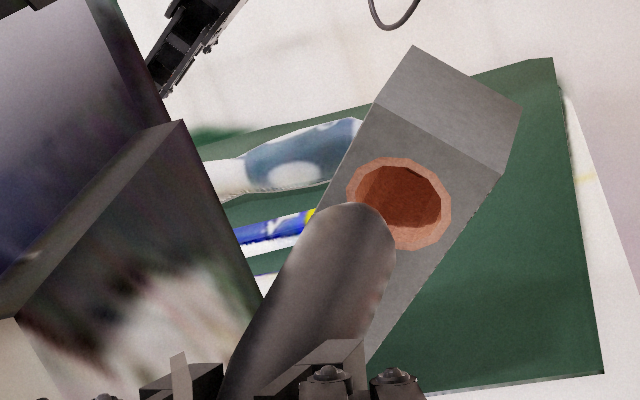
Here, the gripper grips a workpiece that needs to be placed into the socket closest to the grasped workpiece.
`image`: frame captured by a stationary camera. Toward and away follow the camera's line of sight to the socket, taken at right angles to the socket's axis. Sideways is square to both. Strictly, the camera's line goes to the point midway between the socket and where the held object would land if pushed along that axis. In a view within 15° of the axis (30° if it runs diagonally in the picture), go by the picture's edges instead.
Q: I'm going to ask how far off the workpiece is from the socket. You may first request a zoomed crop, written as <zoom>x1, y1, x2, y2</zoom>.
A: <zoom>210, 60, 550, 400</zoom>
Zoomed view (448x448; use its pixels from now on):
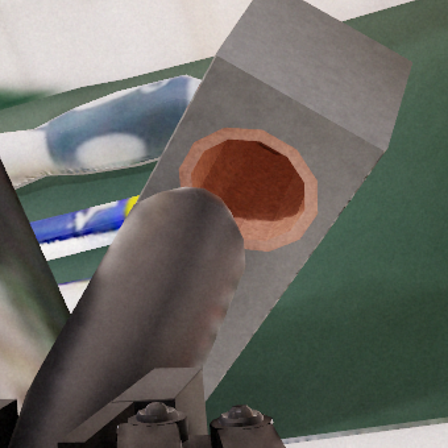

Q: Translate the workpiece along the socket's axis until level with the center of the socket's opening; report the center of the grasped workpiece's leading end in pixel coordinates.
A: (225, 166)

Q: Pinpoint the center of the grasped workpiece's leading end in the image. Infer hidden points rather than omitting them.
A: (197, 217)

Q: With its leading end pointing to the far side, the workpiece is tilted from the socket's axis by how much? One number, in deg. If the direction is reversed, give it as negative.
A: -1

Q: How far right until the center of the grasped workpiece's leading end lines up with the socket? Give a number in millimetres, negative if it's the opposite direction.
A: 6.4

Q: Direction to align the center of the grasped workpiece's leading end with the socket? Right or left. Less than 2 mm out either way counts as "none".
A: right

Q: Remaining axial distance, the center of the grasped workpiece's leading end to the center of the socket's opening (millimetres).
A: 19.9 mm

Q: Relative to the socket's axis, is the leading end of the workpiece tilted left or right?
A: left

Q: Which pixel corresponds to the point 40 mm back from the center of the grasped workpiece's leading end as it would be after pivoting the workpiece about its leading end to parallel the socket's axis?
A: (124, 350)

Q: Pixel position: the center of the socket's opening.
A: (247, 191)

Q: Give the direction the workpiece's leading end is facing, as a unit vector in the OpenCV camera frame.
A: [0.31, -0.53, 0.79]

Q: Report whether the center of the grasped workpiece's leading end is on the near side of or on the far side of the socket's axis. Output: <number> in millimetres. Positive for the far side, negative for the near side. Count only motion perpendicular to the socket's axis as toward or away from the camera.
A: -3.0

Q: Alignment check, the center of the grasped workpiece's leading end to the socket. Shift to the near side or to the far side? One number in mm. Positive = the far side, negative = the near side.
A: 3.0
